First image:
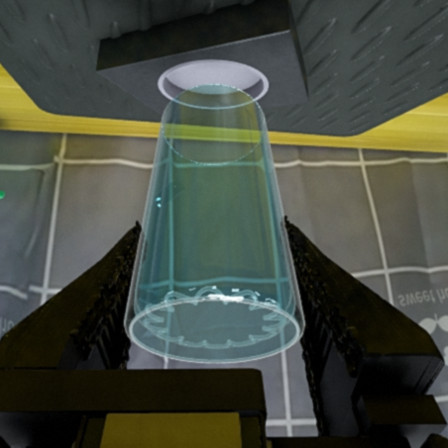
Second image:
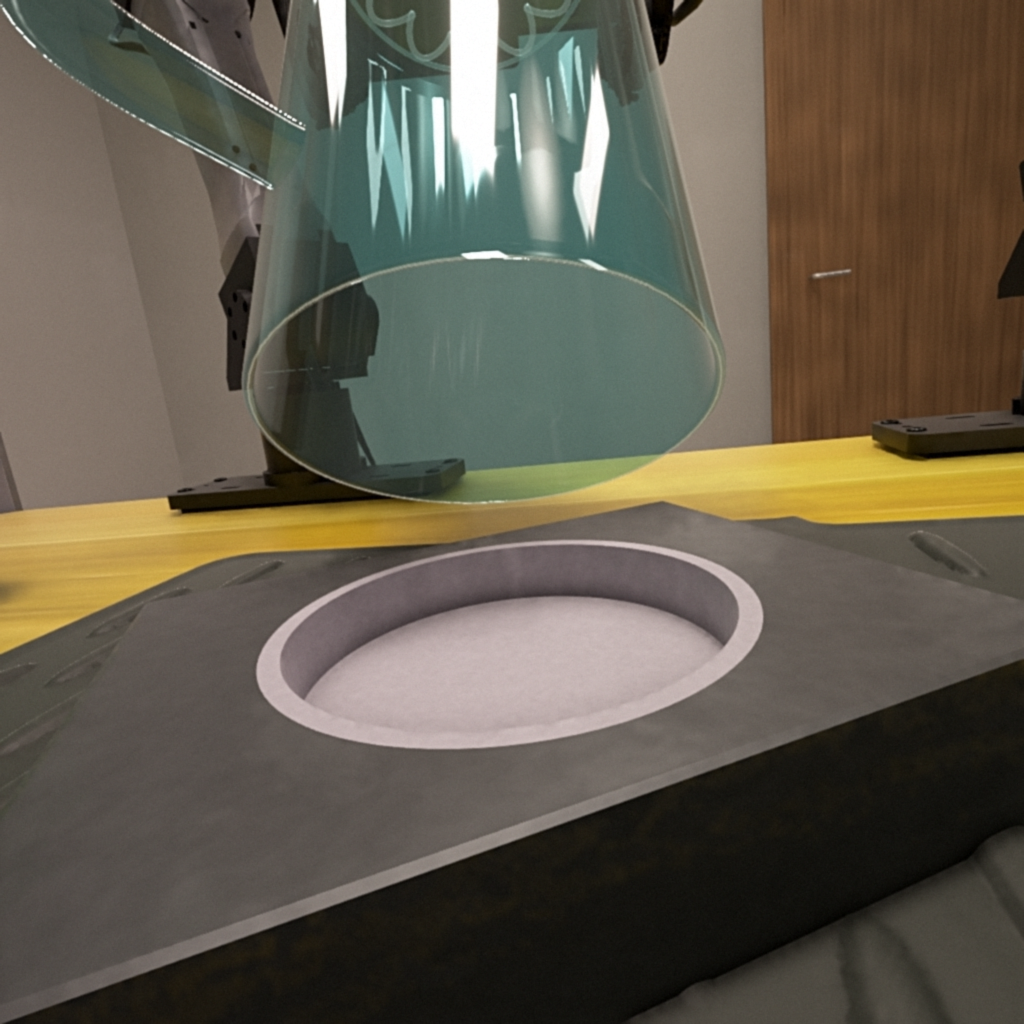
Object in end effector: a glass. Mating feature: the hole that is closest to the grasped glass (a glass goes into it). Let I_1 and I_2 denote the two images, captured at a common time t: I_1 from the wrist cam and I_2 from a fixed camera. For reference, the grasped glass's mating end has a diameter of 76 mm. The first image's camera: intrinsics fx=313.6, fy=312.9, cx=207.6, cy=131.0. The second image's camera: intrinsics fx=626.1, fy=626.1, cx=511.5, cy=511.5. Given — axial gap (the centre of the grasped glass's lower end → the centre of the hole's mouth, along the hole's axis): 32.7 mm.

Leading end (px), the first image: (213, 128)
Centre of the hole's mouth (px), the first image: (213, 88)
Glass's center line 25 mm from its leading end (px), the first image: (213, 151)
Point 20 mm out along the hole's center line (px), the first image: (212, 112)
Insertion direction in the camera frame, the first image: [0.02, -0.95, 0.31]
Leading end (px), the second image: (489, 421)
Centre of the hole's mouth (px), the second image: (507, 607)
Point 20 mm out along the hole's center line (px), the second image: (494, 497)
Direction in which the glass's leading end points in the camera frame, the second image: [0.06, 0.93, -0.35]
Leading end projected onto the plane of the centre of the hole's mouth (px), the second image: (511, 605)
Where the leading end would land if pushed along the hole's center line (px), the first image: (213, 88)
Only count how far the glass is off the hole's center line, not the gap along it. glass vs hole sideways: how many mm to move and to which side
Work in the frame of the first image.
1 mm, left
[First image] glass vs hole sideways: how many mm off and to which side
1 mm, right
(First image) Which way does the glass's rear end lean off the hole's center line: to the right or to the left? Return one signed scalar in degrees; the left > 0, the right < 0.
-1
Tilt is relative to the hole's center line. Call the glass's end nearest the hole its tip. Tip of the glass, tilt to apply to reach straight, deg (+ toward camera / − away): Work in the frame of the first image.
33°
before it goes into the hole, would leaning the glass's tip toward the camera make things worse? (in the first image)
no
